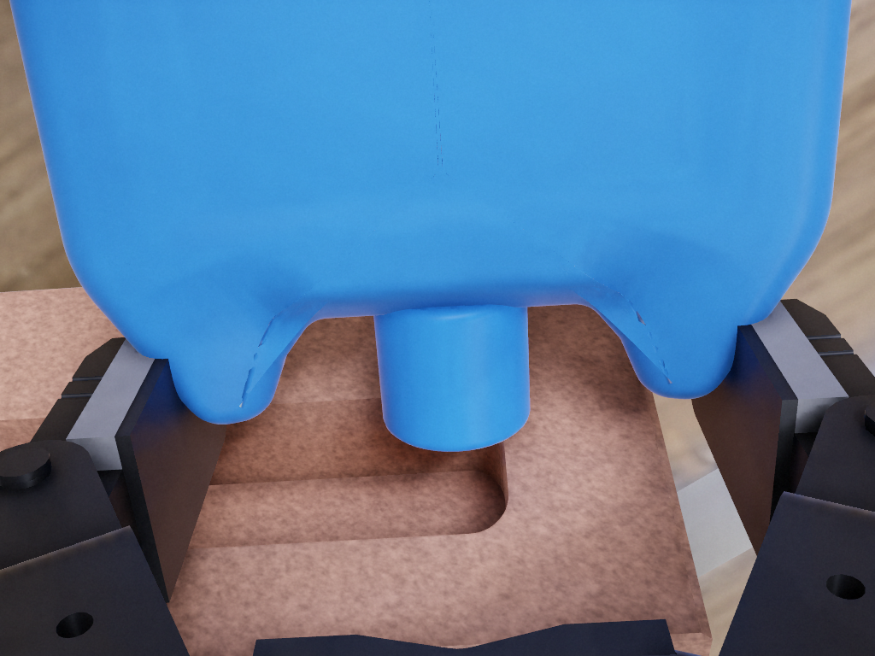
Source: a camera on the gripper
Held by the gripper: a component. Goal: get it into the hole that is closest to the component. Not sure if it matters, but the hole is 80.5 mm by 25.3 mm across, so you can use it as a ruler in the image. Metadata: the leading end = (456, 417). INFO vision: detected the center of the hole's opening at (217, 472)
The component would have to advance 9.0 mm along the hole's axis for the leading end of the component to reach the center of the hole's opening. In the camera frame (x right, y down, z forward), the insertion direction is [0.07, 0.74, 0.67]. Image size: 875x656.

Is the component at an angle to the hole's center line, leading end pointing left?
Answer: Yes

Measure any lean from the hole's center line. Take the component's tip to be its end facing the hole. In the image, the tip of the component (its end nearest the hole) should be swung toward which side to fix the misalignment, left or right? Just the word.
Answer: right

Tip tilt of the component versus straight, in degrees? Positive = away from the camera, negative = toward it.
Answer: -18°

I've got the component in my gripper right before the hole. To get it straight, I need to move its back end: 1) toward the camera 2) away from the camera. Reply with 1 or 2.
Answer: 1

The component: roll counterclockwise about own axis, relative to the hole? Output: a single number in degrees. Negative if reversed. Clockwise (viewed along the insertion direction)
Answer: 0
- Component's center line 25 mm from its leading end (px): (446, 237)
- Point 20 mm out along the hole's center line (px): (183, 371)
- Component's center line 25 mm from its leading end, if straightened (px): (444, 271)
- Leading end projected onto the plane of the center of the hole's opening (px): (460, 461)
